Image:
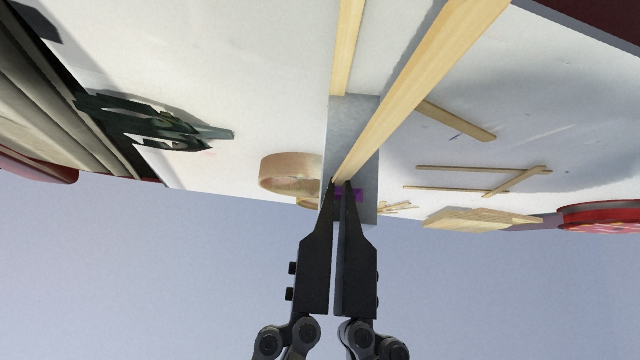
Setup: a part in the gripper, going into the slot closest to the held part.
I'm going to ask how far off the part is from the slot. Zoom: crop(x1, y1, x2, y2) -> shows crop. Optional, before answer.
crop(300, 130, 400, 230)
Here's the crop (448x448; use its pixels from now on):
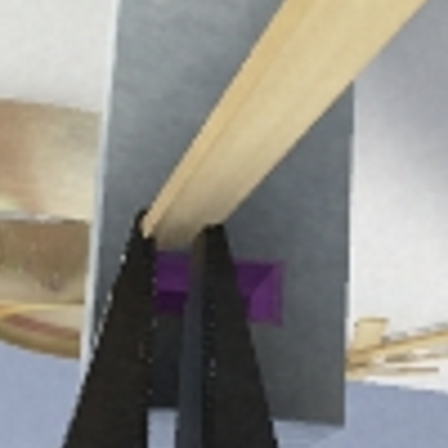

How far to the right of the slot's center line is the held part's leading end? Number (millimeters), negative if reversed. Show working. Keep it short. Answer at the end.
Leading end at [167, 241], slot at [215, 287]
Gap along the axis ≈ 5.3 mm
Pushed straight in, it lands at [163, 253]
Its miss has a component of 51.3 px to the left
Scale that way ≈ 8.77 px/mm
Offset = 51.3 / 8.77 = 5.8 mm
Answer: -5.8

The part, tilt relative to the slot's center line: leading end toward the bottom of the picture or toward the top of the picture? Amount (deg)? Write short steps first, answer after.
Leading end at [167, 241]
50 mm back along its center line: [279, 98]
If it were straight, that would be at [234, 70]
The difference has a component of 26.4 px toward the bottom of the picture
At about 12.76 px/mm, that's 26.4 / 12.76 = 2.1 mm
Its back end leans asin(2.1 / 50) = 2° that way, so its leading end points toward the top of the picture
Answer: 2° up

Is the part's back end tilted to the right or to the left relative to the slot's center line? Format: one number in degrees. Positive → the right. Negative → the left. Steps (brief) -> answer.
Leading end at [167, 241]
50 mm back along its center line: [279, 98]
If it were straight, that would be at [234, 70]
The difference has a component of 43.9 px to the right
At about 13.54 px/mm, that's 43.9 / 13.54 = 3.2 mm
Its back end leans asin(3.2 / 50) = 4° that way, so its leading end points to the left
Answer: +4

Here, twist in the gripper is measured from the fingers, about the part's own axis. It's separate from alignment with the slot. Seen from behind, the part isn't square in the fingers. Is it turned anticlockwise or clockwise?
anticlockwise

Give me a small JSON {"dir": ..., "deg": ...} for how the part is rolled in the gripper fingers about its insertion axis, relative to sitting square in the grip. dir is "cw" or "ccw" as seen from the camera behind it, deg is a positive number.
{"dir": "ccw", "deg": 21}

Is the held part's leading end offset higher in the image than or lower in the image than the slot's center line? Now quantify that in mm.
4.0 mm higher

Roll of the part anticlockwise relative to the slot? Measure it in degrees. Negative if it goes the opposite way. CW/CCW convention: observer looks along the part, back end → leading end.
+20

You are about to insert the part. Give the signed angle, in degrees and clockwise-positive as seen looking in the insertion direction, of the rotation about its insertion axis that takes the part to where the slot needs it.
+20°

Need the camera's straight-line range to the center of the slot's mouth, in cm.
15.0 cm

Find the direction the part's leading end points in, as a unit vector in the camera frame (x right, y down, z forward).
[-0.11, 0.22, 0.97]

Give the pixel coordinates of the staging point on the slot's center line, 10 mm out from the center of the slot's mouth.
[227, 266]
